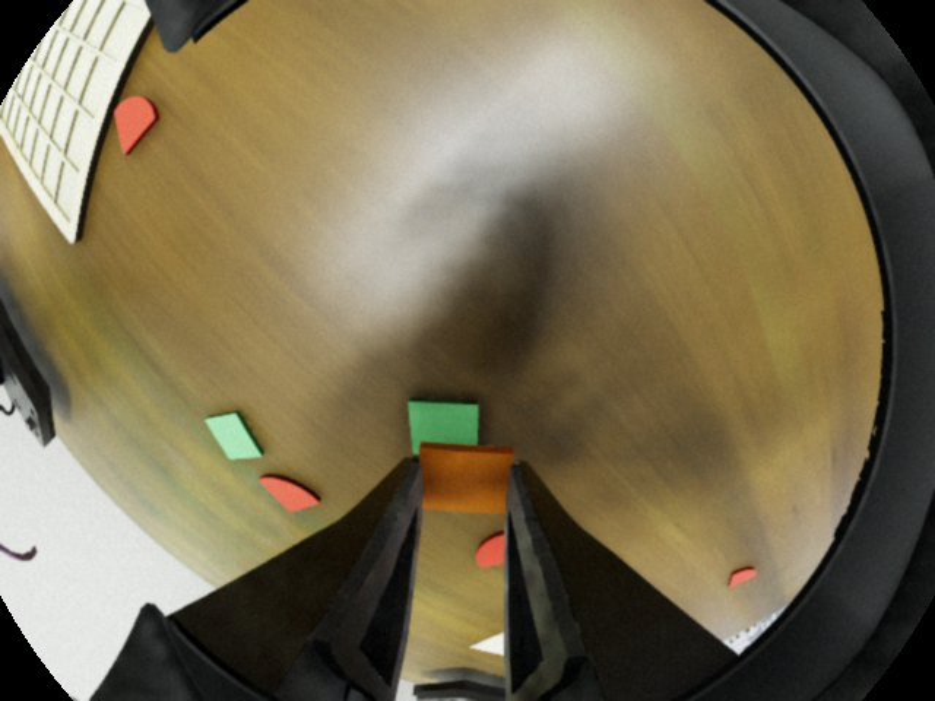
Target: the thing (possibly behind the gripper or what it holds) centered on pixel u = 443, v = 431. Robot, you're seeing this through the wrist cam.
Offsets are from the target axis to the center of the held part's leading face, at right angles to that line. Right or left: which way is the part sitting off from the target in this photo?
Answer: right
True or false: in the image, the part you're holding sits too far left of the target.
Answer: False
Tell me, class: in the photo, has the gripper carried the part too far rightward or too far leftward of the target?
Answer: It has carried it too far rightward.
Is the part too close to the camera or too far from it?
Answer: Too close
